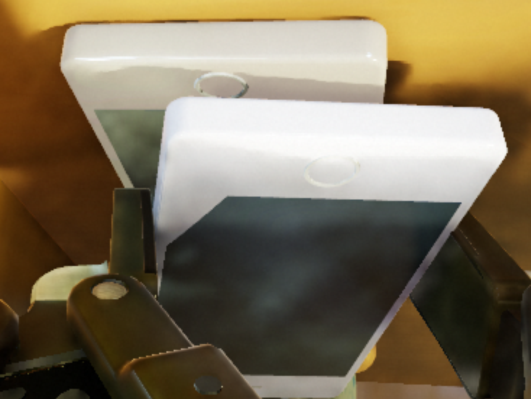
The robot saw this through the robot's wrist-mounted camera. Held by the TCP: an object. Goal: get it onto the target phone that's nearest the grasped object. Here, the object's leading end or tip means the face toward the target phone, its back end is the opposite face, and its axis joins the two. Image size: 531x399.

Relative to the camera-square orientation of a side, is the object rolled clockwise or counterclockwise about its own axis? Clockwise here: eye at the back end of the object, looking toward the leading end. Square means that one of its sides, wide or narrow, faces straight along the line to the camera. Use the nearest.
clockwise
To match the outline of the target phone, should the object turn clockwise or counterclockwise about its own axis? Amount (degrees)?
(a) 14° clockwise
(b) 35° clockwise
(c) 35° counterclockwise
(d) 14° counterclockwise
d
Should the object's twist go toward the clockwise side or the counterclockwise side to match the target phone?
counterclockwise
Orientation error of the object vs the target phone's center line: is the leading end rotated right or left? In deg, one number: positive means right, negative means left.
-6
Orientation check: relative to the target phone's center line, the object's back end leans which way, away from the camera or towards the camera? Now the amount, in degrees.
11° towards
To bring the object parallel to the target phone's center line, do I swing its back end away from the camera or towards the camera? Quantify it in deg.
11° away
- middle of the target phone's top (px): [246, 196]
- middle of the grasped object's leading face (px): [273, 268]
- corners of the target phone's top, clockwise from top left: [50, 63], [390, 60], [366, 277], [168, 270]
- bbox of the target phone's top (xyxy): [50, 60, 390, 277]
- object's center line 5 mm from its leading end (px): [275, 290]
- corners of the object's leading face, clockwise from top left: [167, 90], [504, 106], [335, 372], [132, 367]
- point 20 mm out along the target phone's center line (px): [241, 287]
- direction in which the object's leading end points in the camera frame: [-0.01, -0.82, 0.57]
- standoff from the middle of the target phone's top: 1.55 cm
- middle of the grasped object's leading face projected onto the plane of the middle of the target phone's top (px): [276, 197]
